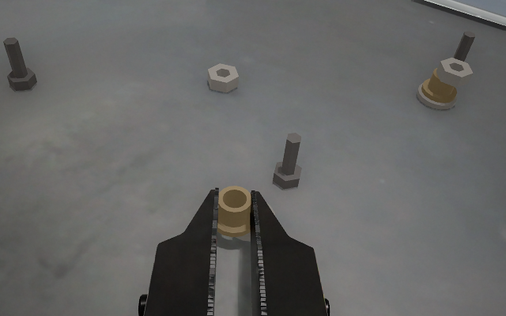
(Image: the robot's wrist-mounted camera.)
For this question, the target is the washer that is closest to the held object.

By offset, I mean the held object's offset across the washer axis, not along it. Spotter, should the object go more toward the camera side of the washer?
No
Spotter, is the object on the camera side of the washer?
Yes
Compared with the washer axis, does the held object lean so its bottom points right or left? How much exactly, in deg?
1° right
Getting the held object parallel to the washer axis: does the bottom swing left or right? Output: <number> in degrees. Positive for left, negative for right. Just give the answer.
1
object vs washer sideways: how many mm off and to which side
4.9 mm, left
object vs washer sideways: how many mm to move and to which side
4.9 mm, right
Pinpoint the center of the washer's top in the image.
(250, 216)
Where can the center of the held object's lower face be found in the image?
(233, 218)
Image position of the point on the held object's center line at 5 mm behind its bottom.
(234, 207)
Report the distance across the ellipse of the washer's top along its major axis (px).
51
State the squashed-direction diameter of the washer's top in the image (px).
41
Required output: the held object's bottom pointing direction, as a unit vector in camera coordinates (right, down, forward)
[-0.06, 0.71, 0.70]
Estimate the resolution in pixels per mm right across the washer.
3.2
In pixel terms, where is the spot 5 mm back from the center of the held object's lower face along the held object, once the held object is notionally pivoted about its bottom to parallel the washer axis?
(234, 207)
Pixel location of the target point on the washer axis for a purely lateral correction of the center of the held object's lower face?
(250, 209)
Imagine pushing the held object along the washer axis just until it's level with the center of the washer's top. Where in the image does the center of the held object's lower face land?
(233, 225)
